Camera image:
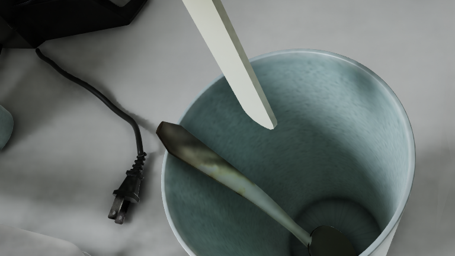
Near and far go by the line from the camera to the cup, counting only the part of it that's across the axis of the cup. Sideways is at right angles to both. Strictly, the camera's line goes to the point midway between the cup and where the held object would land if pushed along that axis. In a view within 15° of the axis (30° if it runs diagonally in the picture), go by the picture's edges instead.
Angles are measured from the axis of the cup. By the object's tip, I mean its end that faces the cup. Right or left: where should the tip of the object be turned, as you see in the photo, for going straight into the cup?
right

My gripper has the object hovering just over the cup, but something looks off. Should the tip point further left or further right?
Further right.

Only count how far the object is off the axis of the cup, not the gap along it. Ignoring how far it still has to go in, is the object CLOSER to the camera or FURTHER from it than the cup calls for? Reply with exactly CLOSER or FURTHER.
FURTHER

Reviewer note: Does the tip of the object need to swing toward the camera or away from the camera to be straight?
The tip needs to swing 3° away from the camera.
